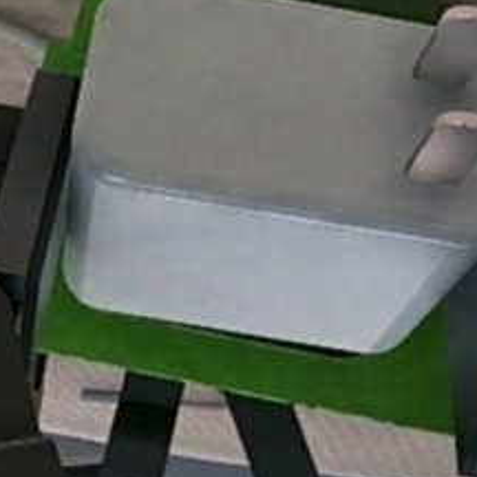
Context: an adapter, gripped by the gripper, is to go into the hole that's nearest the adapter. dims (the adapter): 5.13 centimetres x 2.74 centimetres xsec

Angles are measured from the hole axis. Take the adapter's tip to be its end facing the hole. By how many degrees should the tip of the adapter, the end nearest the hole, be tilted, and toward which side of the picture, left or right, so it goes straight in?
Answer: 6° to the right
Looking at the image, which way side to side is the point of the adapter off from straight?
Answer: Left
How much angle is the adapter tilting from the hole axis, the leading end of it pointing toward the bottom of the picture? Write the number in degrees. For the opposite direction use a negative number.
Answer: 17
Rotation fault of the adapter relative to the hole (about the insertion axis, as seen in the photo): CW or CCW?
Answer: CCW
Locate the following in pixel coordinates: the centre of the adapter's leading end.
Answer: (244, 244)
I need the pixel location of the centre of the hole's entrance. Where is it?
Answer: (242, 245)
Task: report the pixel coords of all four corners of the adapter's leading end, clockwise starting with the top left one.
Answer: (89, 130), (419, 189), (405, 362), (55, 304)
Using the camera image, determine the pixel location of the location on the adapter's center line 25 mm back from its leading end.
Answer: (271, 184)
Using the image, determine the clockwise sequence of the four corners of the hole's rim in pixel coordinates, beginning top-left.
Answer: (96, 120), (424, 189), (389, 373), (55, 303)
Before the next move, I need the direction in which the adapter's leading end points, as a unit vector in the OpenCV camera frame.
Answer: [-0.16, 0.43, 0.89]
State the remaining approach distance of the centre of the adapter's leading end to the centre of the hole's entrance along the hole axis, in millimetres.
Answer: Unclear from nearly end-on: probably 5 to 28 mm. A look from the side would settle it.
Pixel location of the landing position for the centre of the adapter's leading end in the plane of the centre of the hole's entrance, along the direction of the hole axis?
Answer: (241, 246)
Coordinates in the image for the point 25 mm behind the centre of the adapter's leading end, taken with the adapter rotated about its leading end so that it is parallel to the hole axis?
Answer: (251, 239)
